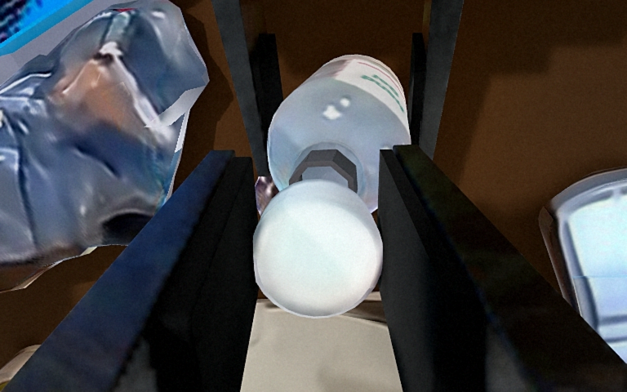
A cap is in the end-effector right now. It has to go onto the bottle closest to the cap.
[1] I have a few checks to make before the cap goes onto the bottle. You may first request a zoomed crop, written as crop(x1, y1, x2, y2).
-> crop(210, 100, 440, 330)
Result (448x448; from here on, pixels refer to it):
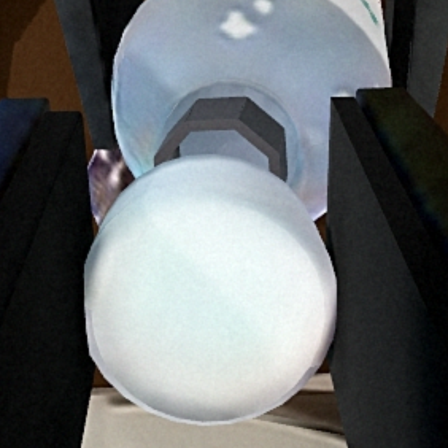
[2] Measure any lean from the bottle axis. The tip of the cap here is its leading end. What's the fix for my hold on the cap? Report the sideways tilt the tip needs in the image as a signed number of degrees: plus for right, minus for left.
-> 5°
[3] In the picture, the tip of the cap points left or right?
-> left
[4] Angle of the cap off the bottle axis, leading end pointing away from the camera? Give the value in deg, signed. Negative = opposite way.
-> 13
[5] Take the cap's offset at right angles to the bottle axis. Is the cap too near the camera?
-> Yes
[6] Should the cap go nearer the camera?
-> No
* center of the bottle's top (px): (217, 180)
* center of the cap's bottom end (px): (208, 265)
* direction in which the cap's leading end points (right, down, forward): [0.01, -0.23, 0.97]
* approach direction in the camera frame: [0.16, -0.40, 0.90]
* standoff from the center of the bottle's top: 26.5 mm
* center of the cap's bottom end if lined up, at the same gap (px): (179, 286)
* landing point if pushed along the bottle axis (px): (240, 162)
